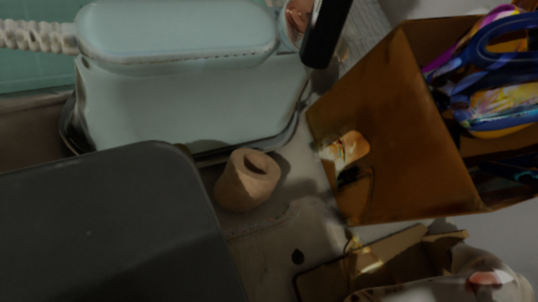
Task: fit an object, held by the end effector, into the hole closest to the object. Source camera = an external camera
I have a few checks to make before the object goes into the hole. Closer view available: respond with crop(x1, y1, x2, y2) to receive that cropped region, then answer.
crop(160, 0, 450, 290)
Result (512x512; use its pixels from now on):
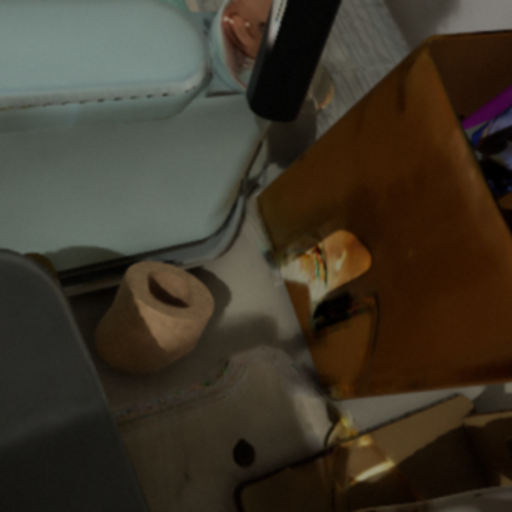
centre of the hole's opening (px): (170, 288)
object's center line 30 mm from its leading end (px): (302, 12)
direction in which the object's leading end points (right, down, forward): [-0.20, 0.72, 0.66]
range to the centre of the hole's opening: 22.4 cm
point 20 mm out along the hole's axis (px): (189, 247)
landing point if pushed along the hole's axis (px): (180, 299)
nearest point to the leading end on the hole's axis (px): (257, 97)
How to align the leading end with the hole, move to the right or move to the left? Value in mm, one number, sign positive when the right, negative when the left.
-5.4
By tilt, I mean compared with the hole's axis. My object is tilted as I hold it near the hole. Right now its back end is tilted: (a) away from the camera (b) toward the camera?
b
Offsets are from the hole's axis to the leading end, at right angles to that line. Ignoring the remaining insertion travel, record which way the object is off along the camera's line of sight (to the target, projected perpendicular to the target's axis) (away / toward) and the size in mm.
Toward, 4.2 mm
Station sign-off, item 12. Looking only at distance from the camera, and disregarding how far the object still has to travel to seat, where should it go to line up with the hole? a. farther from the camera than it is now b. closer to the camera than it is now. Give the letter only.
a
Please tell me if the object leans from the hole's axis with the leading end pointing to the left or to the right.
right
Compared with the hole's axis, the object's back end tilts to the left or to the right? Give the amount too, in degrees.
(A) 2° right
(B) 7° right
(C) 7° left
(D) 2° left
C
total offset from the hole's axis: 6.9 mm
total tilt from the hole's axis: 15°
